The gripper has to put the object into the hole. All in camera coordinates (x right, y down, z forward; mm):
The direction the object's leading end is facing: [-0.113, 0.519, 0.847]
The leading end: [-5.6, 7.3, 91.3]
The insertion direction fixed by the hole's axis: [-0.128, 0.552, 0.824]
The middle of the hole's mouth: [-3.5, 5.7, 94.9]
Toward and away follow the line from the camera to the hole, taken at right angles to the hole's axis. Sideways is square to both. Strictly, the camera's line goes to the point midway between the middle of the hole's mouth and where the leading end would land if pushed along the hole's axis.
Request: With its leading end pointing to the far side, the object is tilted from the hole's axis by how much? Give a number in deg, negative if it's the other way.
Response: 2.4
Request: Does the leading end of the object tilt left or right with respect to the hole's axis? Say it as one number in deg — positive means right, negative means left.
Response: 0.6
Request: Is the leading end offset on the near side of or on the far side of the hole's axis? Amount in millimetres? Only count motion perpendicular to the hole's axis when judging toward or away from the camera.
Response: 3.6 mm to the near side
